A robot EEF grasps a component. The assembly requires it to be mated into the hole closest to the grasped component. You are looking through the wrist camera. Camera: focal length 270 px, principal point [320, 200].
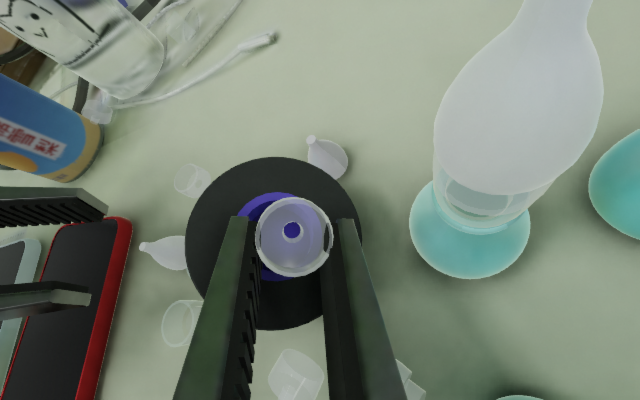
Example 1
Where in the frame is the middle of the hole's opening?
[277, 234]

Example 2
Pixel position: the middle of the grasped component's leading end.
[292, 230]

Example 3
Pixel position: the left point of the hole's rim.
[240, 233]

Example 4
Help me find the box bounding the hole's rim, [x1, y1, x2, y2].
[240, 200, 313, 271]

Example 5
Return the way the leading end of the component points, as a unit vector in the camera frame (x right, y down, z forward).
[-0.15, -0.01, 0.99]

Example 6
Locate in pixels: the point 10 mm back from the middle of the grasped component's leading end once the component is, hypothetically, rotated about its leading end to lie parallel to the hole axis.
[293, 221]

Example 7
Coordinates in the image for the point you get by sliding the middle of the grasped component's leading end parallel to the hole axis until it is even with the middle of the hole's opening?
[290, 236]

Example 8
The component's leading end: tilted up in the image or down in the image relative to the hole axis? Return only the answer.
up

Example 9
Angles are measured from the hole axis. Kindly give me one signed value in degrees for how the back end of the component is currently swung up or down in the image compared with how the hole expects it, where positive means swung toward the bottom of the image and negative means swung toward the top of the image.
+19.3°

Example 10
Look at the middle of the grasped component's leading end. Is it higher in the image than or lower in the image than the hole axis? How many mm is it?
0.6 mm lower

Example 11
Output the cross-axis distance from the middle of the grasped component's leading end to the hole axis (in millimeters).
4.5
